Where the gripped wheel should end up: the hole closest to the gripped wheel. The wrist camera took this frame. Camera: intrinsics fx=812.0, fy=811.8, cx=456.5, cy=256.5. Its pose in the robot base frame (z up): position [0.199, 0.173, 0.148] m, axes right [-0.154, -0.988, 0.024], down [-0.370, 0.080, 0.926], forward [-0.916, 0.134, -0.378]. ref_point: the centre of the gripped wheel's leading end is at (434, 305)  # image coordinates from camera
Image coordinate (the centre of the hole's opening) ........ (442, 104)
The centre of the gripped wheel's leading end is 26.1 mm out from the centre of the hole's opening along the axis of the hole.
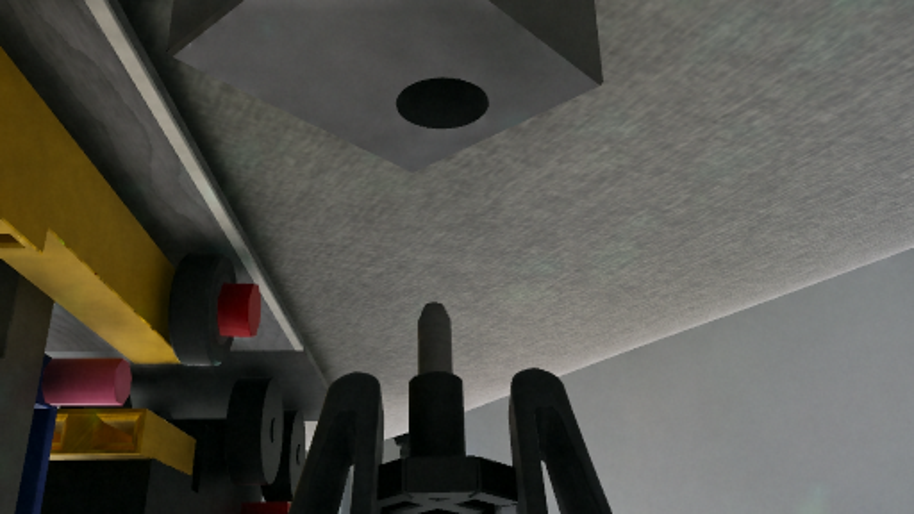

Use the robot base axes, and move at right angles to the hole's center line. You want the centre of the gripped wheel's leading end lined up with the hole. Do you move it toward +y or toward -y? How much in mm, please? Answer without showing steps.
-y, 3.1 mm

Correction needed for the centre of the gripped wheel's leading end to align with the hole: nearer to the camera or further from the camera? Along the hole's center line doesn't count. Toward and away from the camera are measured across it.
Nearer

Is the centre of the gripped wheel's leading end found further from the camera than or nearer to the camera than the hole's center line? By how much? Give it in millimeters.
Further, 9.1 mm

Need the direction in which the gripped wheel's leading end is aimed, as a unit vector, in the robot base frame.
[-0.14, 0.03, -0.99]

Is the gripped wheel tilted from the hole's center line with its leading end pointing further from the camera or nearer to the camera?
Further

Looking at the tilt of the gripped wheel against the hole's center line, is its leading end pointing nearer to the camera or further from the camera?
Further

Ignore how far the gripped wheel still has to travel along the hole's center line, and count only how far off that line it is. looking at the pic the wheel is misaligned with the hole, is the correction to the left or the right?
to the right

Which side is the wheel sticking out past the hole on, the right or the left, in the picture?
left

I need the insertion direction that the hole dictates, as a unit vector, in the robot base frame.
[0.00, 0.00, -1.00]

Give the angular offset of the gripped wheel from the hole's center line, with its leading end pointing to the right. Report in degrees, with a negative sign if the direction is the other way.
-0.5

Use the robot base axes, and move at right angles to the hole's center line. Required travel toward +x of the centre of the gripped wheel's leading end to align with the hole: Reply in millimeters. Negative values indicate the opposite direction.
8.7

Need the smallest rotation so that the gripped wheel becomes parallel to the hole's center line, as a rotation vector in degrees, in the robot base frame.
[-2, -8, 0]

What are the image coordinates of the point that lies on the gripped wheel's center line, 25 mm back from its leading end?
(438, 489)

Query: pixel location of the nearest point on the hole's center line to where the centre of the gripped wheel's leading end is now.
(446, 281)

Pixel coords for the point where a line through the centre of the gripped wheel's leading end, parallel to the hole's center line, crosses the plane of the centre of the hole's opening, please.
(431, 138)

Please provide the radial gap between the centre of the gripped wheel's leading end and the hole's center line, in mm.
9.2 mm
